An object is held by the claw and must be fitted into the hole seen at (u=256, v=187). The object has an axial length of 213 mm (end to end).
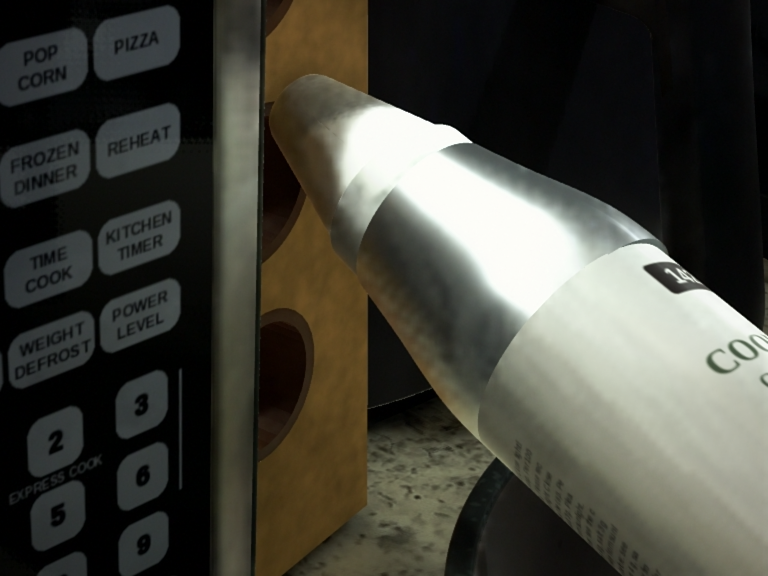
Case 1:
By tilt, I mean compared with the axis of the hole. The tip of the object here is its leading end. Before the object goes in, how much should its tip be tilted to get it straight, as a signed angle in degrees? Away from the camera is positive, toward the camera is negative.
-3°
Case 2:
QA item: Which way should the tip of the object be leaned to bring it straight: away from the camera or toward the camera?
The tip should be leaned 3° toward the camera.
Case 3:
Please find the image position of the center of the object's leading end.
[295, 101]
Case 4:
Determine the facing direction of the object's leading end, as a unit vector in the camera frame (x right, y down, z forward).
[-0.64, -0.59, 0.49]
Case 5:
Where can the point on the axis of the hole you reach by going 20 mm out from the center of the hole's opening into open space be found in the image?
[325, 210]
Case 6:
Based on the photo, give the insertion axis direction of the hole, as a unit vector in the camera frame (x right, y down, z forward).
[-0.81, -0.29, 0.50]
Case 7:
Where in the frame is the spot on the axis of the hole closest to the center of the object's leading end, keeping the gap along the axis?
[269, 191]
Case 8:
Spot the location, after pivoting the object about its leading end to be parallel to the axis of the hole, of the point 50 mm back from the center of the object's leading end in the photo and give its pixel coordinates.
[478, 156]
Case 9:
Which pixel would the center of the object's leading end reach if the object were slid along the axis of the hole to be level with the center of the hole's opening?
[281, 97]
